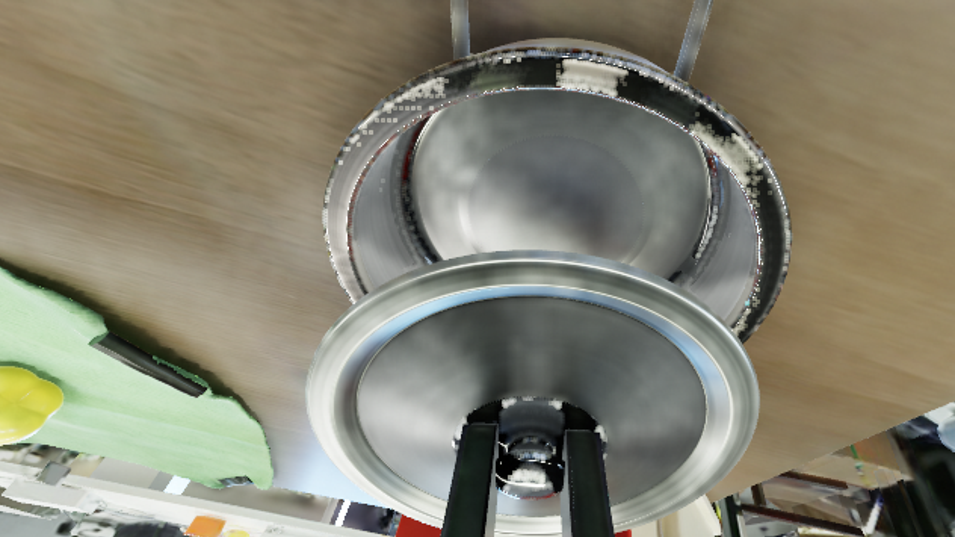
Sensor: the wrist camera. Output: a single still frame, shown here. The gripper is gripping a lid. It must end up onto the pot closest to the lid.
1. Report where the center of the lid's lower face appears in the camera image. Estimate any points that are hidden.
(530, 433)
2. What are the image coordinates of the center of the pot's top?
(543, 300)
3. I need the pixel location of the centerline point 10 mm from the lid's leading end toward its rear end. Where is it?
(529, 472)
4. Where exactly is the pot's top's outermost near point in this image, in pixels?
(573, 48)
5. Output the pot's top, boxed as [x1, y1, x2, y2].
[322, 47, 794, 405]
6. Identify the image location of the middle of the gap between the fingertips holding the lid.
(530, 455)
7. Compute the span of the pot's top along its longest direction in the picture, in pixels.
472 px
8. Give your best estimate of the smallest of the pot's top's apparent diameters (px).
354 px
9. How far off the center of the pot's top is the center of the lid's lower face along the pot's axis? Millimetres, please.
23 mm
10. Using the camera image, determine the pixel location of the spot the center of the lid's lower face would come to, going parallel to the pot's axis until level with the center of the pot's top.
(540, 353)
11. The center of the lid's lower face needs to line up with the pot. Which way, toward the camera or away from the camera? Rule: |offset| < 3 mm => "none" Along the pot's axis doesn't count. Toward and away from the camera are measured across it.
toward
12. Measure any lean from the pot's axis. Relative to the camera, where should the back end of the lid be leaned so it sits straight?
Away from the camera
